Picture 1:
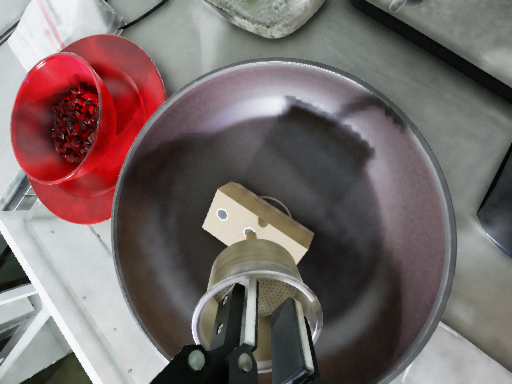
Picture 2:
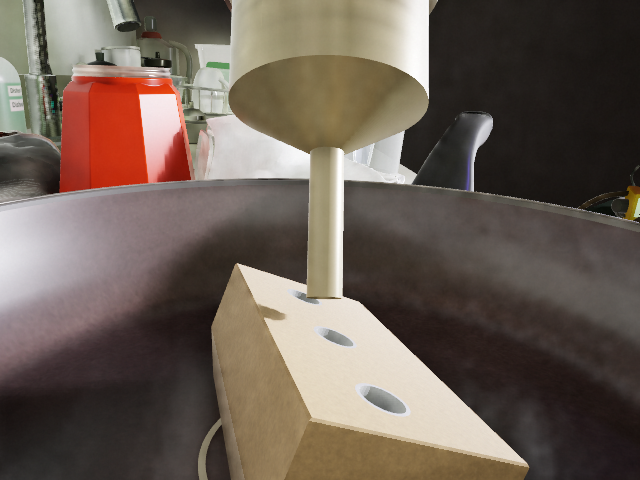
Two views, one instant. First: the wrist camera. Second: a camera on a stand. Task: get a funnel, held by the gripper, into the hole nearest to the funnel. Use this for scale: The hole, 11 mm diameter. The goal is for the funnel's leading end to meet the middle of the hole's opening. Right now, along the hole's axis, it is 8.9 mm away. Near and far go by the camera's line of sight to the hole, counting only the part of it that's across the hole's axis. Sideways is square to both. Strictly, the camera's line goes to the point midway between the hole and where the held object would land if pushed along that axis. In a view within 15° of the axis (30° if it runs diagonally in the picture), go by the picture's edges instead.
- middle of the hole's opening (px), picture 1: [249, 233]
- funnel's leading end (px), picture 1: [251, 235]
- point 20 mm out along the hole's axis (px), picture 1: [240, 244]
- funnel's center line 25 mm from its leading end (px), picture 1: [252, 250]
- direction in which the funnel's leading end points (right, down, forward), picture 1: [-0.06, -0.31, 0.95]
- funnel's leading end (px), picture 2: [324, 298]
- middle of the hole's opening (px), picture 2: [335, 336]
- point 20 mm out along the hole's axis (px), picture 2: [362, 271]
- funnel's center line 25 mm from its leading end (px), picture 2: [326, 210]
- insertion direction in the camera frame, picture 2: [-0.37, 0.92, 0.11]
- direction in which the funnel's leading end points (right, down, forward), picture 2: [-0.02, 0.98, -0.19]
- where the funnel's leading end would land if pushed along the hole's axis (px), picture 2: [312, 326]
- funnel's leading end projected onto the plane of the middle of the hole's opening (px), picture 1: [255, 231]
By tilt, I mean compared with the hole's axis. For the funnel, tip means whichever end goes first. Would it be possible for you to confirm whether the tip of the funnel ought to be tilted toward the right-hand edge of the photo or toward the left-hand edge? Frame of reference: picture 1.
It ought to be tilted toward the right-hand edge.
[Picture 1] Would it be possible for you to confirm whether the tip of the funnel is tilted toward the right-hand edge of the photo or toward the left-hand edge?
It is tilted toward the left-hand edge.
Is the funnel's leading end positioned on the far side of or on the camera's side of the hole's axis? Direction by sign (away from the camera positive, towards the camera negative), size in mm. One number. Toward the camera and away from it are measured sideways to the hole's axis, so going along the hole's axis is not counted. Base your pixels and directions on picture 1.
-6.5
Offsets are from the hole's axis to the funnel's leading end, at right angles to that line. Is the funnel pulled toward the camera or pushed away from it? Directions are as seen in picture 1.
pulled
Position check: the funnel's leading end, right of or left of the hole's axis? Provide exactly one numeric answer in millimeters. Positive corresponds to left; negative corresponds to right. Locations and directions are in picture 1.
-2.4
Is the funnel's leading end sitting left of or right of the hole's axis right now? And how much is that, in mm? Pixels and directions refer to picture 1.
2.4 mm right
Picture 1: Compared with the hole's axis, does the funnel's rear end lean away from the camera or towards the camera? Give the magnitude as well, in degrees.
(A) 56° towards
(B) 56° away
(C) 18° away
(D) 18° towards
D
